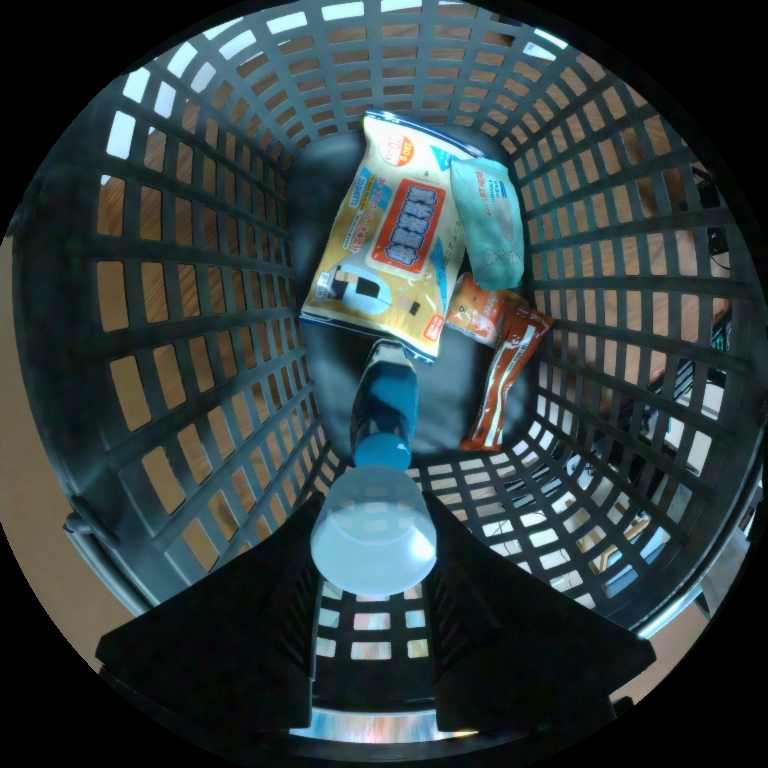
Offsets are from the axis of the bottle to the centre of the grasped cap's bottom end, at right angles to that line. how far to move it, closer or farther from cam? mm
farther, 1.8 mm
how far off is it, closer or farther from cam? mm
closer, 1.8 mm
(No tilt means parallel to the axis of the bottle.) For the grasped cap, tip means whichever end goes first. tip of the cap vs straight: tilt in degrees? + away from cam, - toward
+13°
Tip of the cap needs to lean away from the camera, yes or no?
No
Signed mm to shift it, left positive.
-2.4 mm
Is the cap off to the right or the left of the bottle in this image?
The left
